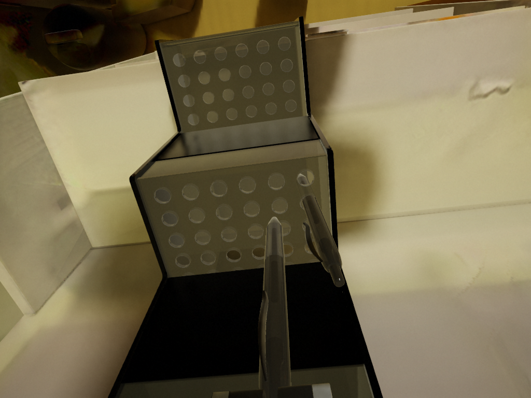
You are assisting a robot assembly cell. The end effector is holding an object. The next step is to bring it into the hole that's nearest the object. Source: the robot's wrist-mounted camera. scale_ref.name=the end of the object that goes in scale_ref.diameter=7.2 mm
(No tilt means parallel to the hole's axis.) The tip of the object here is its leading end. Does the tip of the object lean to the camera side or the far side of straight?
It leans to the far side, by 6°.
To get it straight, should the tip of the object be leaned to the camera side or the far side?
Lean it 6° to the camera side.
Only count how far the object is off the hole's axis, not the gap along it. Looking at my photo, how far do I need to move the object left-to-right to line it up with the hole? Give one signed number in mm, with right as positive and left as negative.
+4.0 mm
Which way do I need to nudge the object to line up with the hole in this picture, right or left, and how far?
Right, 4.0 mm
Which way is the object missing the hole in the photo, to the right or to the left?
It's missing it to the left.
